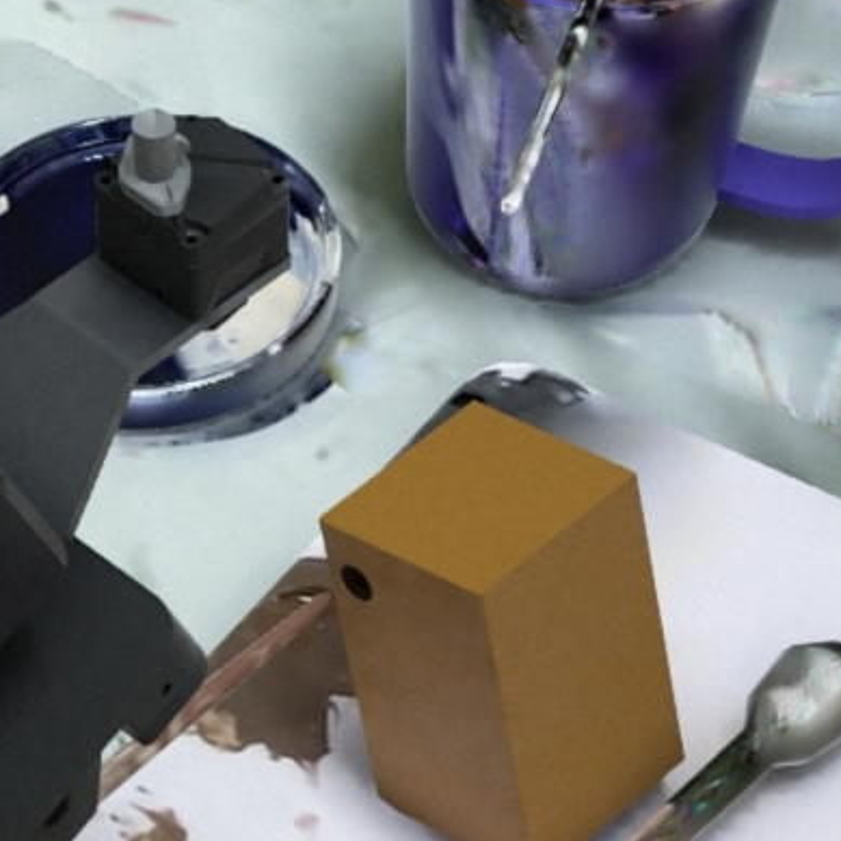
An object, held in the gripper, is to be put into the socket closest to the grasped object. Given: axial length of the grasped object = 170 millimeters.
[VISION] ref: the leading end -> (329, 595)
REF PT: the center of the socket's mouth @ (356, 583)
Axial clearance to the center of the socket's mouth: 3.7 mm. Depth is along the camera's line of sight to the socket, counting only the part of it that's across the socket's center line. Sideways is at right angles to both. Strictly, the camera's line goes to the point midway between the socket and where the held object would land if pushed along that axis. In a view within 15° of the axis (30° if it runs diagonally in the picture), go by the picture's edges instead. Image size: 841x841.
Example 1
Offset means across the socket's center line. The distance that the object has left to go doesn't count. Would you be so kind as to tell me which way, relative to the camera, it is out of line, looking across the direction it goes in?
Away from the camera

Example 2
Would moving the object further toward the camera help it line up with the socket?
Yes
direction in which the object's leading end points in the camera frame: [0.68, -0.57, 0.47]

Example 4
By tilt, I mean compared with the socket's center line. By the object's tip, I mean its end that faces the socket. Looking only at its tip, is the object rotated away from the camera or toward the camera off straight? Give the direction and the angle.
Toward the camera, 3°

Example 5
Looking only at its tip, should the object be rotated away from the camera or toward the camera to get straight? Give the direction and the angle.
Away from the camera, 3°

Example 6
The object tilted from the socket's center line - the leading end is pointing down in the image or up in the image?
up

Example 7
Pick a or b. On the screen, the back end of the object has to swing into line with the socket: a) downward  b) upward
b
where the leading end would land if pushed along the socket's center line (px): (342, 585)
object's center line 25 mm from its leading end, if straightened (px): (239, 664)
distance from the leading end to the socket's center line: 5.0 mm
